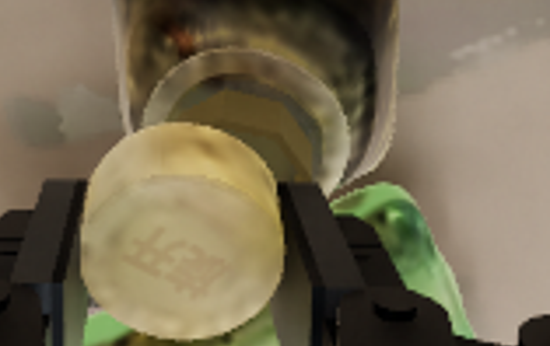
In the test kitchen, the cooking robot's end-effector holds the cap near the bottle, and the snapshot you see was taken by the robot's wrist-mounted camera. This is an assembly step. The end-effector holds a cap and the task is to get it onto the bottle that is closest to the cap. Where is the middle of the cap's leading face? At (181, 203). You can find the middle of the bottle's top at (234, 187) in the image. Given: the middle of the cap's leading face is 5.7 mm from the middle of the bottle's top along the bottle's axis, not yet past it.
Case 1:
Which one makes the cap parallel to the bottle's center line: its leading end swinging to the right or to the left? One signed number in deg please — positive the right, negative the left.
+9
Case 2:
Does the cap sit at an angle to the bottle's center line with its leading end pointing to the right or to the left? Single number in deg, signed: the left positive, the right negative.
+9
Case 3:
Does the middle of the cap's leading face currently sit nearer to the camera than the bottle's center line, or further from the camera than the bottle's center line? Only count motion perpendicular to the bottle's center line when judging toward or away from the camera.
Further
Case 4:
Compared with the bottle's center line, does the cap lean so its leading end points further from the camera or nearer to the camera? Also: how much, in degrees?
2° further
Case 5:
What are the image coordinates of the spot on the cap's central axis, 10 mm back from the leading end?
(184, 241)
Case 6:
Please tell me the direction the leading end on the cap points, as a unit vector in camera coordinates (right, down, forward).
[-0.01, -0.36, 0.93]
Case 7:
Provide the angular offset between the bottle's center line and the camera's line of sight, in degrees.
33
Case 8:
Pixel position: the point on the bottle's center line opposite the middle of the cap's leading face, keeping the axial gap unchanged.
(231, 208)
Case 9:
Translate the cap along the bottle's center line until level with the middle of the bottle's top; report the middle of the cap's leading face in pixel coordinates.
(185, 184)
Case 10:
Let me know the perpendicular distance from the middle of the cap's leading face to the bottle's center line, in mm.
7.9
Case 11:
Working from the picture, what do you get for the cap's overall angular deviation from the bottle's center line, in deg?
10
